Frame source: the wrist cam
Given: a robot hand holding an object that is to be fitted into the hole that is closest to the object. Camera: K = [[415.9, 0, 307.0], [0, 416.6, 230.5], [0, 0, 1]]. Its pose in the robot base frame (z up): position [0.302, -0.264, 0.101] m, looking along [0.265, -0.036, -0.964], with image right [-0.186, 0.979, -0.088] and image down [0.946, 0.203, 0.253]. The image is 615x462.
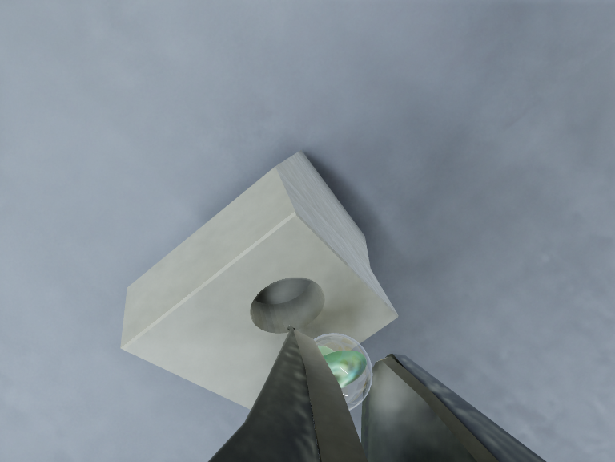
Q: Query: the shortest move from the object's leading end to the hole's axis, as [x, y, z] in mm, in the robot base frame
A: [-4.6, -6.3, 4.4]
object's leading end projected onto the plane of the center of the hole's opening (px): x=316, y=324
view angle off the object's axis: 56.7 degrees
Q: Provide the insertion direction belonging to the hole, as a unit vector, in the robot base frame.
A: [-0.28, -0.40, -0.87]
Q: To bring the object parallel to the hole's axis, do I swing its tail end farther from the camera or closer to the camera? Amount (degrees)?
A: closer, 3.5 degrees
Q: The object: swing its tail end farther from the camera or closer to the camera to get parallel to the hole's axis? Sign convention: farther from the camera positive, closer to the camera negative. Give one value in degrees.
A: -3.5
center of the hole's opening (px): x=288, y=306
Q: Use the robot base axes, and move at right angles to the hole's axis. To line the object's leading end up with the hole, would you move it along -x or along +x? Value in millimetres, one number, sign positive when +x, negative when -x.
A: -5
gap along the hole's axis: 5 mm
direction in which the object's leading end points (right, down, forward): [-0.26, -0.62, 0.74]
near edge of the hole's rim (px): x=278, y=280
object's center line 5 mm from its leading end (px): x=331, y=362
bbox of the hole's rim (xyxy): [250, 277, 324, 333]
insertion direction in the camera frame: [-0.26, -0.57, 0.78]
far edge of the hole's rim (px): x=297, y=330
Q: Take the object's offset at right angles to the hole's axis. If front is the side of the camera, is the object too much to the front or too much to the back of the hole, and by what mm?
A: Too much to the back, 8 mm.
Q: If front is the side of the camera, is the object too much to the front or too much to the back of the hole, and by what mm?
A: Too much to the back, 8 mm.
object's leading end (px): x=323, y=341
